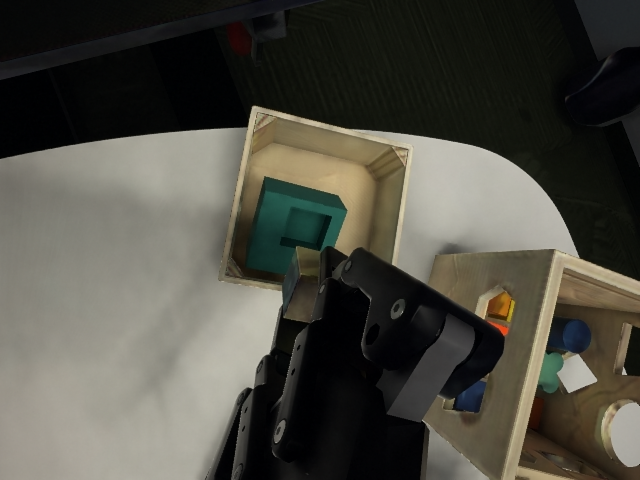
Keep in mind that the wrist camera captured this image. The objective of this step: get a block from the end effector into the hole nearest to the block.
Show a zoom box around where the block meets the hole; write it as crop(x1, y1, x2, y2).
crop(200, 140, 390, 330)
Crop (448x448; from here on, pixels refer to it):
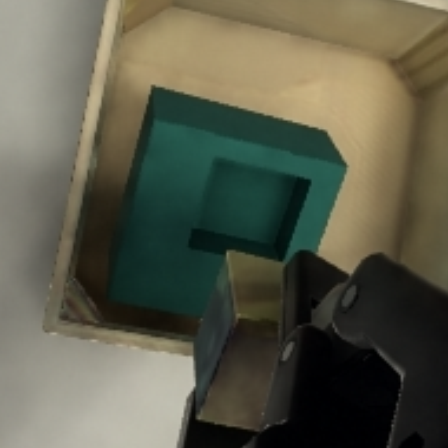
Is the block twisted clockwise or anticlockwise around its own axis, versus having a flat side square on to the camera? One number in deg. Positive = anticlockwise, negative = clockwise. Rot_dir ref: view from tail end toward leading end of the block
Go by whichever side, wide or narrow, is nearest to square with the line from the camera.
-29
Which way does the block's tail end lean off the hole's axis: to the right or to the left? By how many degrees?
2° left
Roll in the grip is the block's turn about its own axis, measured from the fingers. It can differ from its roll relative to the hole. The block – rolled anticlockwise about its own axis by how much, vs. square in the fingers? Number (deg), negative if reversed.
13
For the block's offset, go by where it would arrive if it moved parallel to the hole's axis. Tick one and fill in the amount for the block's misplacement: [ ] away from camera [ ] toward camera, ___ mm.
Toward camera, 5.6 mm
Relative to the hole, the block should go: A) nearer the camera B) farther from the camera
B
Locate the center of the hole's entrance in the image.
[249, 214]
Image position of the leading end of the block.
[266, 311]
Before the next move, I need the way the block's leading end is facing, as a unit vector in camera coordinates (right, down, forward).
[-0.13, -0.48, 0.87]
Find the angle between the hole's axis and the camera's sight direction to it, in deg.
26
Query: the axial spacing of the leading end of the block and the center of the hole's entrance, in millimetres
66.9
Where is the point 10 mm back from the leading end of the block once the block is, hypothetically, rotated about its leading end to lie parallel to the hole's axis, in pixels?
[272, 334]
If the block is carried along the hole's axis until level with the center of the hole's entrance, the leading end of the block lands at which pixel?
[236, 201]
